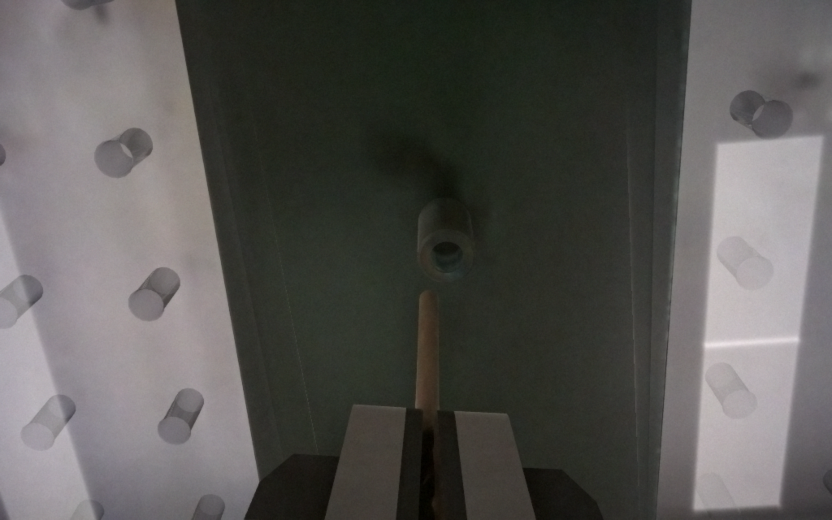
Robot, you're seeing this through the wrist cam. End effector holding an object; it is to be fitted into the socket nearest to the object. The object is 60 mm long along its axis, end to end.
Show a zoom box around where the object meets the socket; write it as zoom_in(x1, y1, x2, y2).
zoom_in(320, 200, 590, 470)
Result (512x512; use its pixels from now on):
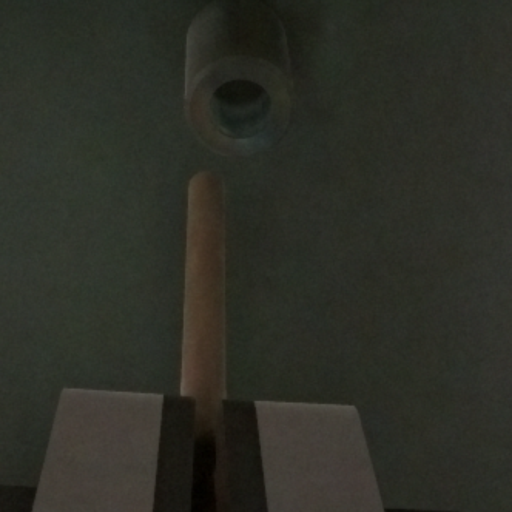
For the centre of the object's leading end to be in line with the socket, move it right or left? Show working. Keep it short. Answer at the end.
Leading end at [206, 185], socket at [240, 109]
Gap along the axis ≈ 4.3 mm
Pushed straight in, it lands at [206, 159]
Its miss has a component of 35.3 px left
Scale that way ≈ 13.94 px/mm
Offset = 35.3 / 13.94 = 2.5 mm
=> Right
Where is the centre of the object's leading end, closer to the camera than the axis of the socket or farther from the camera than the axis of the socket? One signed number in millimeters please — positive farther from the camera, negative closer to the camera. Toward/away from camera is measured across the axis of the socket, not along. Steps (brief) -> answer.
Leading end at [206, 185], socket at [240, 109]
Gap along the axis ≈ 4.3 mm
Pushed straight in, it lands at [206, 159]
Its miss has a component of 48.8 px farther from the camera
Scale that way ≈ 12.8 px/mm
Offset = 48.8 / 12.8 = 3.8 mm
=> 3.8
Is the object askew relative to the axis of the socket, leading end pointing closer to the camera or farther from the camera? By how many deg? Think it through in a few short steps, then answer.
Leading end at [206, 185]
30 mm back along its center line: [201, 483]
If it were straight, that would be at [208, 440]
The difference has a component of 44.5 px farther from the camera
At about 16.39 px/mm, that's 44.5 / 16.39 = 2.7 mm
Its back end leans asin(2.7 / 30) = 5° that way, so its leading end points closer to the camera
=> Closer, 5°
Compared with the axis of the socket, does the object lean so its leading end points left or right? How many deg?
Right, 1°
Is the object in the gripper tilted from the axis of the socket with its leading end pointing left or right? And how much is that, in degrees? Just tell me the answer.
Right, 1°
